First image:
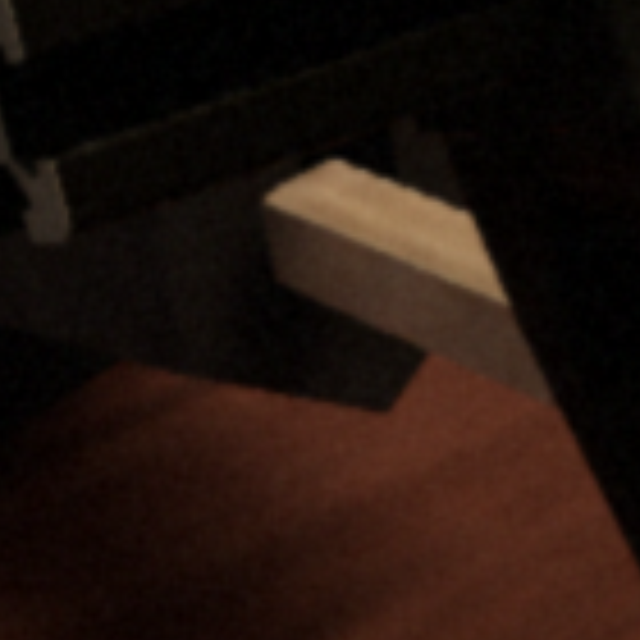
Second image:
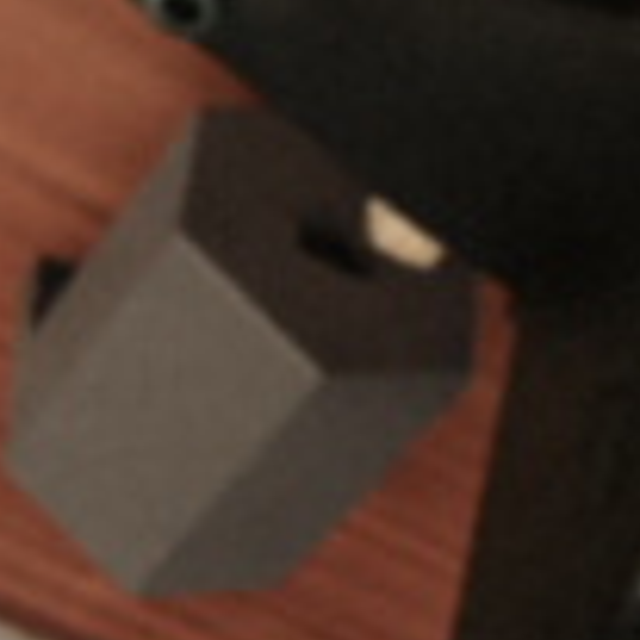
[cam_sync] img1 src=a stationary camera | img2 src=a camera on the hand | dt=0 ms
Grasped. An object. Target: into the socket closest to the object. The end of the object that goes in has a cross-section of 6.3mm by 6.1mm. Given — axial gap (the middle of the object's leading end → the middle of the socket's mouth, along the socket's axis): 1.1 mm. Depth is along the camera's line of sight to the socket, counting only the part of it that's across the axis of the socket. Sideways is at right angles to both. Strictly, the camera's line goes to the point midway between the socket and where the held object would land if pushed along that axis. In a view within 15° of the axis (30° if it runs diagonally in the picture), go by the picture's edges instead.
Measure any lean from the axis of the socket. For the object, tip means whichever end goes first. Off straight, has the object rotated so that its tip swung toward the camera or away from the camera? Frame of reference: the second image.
Toward the camera

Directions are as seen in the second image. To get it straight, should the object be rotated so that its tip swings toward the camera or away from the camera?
Away from the camera

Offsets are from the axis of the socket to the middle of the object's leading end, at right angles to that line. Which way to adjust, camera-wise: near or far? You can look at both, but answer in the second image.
Near.

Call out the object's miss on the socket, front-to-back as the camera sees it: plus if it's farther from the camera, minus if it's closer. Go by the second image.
+4.2 mm

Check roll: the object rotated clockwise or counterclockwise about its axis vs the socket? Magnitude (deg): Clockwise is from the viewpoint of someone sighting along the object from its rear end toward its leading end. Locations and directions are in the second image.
Counterclockwise, 5°
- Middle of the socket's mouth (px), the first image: (346, 152)
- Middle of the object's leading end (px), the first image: (300, 218)
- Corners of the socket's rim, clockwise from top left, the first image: (291, 115), (381, 74), (400, 187), (311, 230)
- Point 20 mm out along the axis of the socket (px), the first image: (580, 197)
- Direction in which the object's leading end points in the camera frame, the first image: [-0.59, -0.24, 0.77]
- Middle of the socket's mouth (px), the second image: (337, 237)
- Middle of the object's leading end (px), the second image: (394, 238)
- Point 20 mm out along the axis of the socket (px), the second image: (453, 98)
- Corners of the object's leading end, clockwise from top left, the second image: (365, 204), (419, 232), (423, 273), (369, 245)
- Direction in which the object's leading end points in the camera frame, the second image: [-0.63, 0.67, 0.40]
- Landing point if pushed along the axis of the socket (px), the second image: (388, 245)
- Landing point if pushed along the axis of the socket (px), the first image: (289, 215)

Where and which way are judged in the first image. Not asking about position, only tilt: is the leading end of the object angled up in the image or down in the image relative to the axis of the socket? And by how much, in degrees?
Up, 7°

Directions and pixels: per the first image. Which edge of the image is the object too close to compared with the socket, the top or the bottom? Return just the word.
bottom
